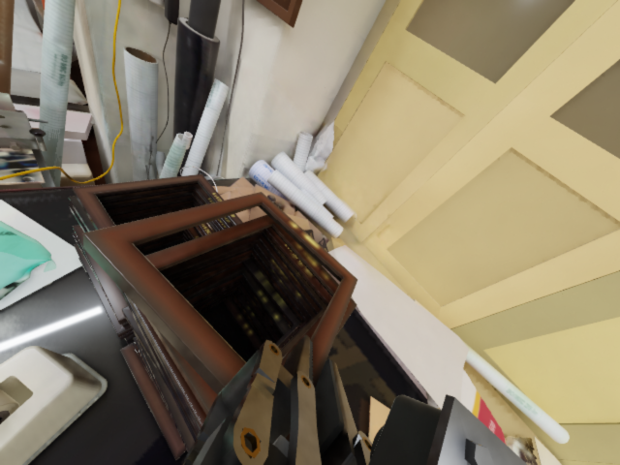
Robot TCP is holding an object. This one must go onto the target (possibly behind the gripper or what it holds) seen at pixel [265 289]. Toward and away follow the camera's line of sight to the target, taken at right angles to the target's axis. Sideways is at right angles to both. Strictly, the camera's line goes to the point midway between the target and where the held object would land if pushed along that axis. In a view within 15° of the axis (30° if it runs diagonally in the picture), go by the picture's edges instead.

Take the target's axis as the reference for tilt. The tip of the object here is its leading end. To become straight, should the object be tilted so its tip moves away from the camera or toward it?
It should be tilted so its tip moves away from the camera.
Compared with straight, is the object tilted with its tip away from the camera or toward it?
It's tilted with its tip toward the camera.
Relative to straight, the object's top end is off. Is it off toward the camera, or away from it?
away
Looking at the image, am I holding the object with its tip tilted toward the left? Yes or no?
Yes
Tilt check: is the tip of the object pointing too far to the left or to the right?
left
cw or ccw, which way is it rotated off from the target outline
ccw
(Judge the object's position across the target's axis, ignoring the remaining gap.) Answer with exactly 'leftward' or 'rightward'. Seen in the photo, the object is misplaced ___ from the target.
leftward
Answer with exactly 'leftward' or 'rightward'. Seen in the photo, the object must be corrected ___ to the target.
rightward
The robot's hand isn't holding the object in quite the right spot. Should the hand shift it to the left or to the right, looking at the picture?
It should shift it to the right.
